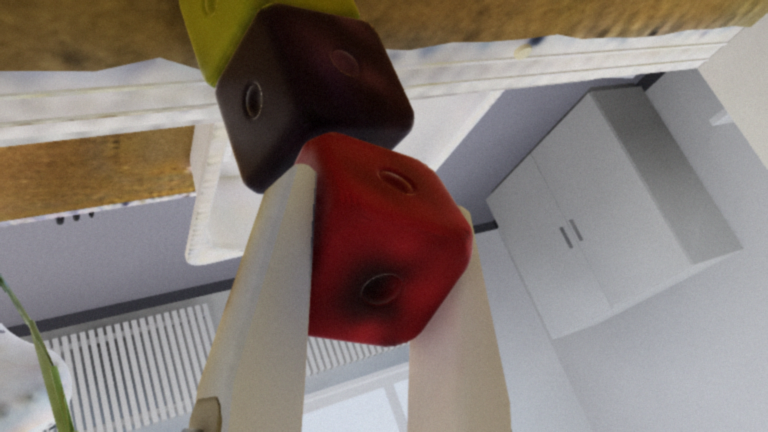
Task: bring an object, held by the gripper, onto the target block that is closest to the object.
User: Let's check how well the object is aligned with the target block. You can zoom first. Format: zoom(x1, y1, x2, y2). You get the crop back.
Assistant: zoom(80, 30, 470, 420)
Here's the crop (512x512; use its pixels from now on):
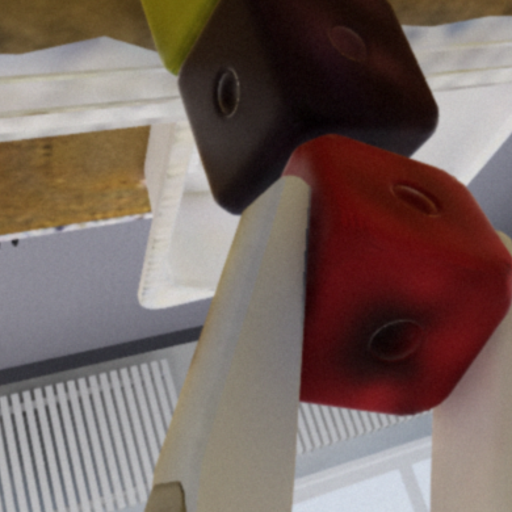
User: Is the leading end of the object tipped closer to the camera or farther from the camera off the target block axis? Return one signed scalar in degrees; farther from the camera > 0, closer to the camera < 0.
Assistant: 28
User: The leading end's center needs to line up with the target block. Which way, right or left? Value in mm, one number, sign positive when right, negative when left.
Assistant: 0.6
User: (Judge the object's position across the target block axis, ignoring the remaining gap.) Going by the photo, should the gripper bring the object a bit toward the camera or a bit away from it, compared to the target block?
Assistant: A bit away from the camera, 4.0 mm.
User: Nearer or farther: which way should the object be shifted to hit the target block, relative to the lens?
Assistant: Farther
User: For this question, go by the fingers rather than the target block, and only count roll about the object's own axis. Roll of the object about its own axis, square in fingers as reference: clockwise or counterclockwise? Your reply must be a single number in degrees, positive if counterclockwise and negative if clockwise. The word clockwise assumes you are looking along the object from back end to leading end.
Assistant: -2
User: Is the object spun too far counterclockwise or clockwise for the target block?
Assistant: Clockwise
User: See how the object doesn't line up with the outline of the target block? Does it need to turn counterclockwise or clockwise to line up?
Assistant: counterclockwise
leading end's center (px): (348, 220)
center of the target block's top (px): (333, 173)
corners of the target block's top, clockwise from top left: (301, 115), (447, 126), (357, 217), (220, 220)
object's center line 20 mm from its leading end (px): (375, 289)
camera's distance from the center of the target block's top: 15.4 cm
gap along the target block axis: 11.9 mm
